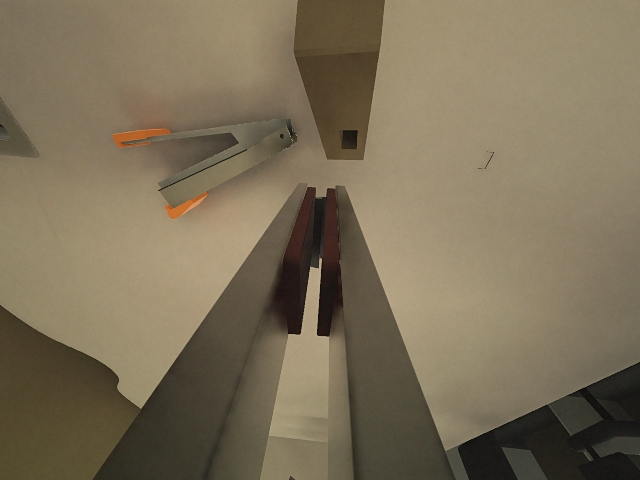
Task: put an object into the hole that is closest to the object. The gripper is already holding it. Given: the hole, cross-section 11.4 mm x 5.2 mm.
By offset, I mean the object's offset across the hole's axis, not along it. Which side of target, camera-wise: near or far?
Far.
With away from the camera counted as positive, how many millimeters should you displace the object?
-9.2 mm
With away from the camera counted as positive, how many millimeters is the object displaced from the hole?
9.2 mm
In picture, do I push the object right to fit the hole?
Yes
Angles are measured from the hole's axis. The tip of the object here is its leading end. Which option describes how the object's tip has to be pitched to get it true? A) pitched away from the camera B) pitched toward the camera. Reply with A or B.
A
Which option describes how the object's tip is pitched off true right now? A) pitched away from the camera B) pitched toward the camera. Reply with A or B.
B
